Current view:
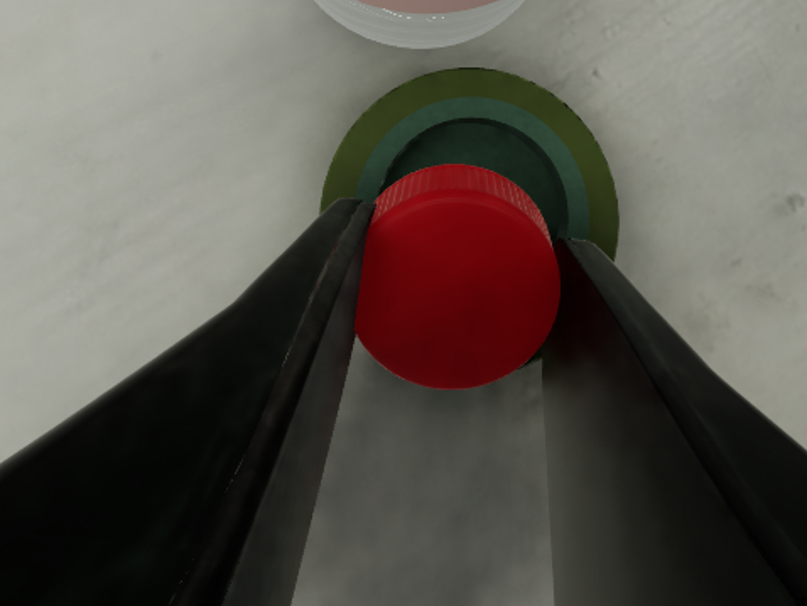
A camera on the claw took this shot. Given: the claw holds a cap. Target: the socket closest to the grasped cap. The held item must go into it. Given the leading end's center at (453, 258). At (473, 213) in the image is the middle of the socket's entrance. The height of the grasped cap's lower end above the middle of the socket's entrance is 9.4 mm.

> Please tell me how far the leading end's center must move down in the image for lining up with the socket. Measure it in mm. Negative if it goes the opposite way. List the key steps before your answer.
Leading end at (453, 258), socket at (473, 213)
Gap along the axis ≈ 9.4 mm
Pushed straight in, it lands at (449, 255)
Its miss has a component of 41.7 px down in the image
Scale that way ≈ 5.89 px/mm
Offset = 41.7 / 5.89 = 7.1 mm
=> -7.1
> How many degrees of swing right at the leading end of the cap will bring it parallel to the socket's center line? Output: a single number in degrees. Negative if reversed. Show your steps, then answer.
Leading end at (453, 258)
10 mm back along its center line: (453, 290)
If it were straight, that would be at (458, 262)
The difference has a component of 4.2 px left
At about 6.94 px/mm, that's 4.2 / 6.94 = 0.6 mm
Its back end leans asin(0.6 / 10) = 3° that way, so its leading end points right
=> -3
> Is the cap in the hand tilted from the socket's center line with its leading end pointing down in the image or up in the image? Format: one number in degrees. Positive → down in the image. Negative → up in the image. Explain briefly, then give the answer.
Leading end at (453, 258)
10 mm back along its center line: (453, 290)
If it were straight, that would be at (458, 262)
The difference has a component of 29.0 px down in the image
At about 7.34 px/mm, that's 29.0 / 7.34 = 4.0 mm
Its back end leans asin(4.0 / 10) = 24° that way, so its leading end points up in the image
=> -24
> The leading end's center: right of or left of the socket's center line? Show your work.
Leading end at (453, 258), socket at (473, 213)
Gap along the axis ≈ 9.4 mm
Pushed straight in, it lands at (449, 255)
Its miss has a component of 23.9 px left
Scale that way ≈ 5.66 px/mm
Offset = 23.9 / 5.66 = 4.2 mm
=> left
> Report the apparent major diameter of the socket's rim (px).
200 px
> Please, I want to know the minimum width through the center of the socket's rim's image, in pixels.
192 px
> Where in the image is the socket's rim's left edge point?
(375, 213)
